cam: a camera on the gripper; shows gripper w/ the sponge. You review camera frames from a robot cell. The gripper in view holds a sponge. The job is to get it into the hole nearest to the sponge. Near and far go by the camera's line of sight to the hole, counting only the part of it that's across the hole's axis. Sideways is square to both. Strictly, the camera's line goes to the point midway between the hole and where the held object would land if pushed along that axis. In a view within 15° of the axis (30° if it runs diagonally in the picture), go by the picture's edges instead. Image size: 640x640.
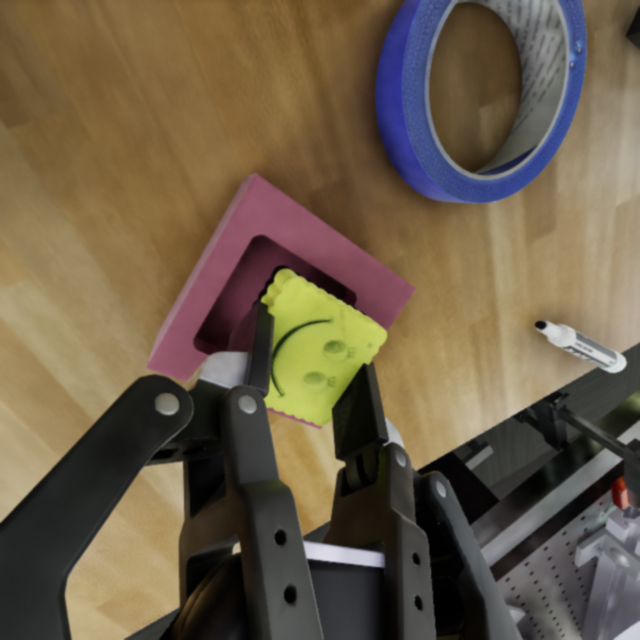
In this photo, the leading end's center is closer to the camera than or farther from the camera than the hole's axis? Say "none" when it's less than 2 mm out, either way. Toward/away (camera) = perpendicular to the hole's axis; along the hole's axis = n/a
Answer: farther
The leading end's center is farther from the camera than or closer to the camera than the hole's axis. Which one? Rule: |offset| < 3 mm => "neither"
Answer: farther
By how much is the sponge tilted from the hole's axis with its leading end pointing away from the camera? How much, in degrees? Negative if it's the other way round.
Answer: -1
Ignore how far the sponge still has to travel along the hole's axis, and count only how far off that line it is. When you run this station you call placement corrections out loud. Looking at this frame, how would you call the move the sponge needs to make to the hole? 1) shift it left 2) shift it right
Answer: 1
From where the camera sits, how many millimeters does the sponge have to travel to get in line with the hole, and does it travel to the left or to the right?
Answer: 2.3 mm, to the left
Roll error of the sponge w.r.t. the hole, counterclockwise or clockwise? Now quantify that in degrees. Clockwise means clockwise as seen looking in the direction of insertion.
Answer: 0°
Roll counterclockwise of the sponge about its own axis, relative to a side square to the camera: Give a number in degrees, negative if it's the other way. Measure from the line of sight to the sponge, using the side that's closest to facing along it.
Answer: 29
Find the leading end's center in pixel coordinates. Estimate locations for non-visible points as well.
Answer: (296,338)
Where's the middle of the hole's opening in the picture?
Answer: (279,319)
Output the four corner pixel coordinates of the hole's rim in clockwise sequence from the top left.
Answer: (256,230), (360,295), (298,391), (188,347)
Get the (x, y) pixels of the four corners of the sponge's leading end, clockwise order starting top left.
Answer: (278,260), (368,315), (311,400), (216,363)
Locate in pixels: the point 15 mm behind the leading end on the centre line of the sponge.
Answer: (305,353)
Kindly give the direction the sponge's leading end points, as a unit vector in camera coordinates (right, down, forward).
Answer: [-0.32, -0.36, 0.88]
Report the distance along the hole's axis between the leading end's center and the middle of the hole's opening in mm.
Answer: 4.5 mm
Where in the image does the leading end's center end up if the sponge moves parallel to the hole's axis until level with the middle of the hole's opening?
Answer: (294,334)
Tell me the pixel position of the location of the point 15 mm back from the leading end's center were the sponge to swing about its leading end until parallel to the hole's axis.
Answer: (305,352)
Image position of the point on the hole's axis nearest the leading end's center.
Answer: (281,323)
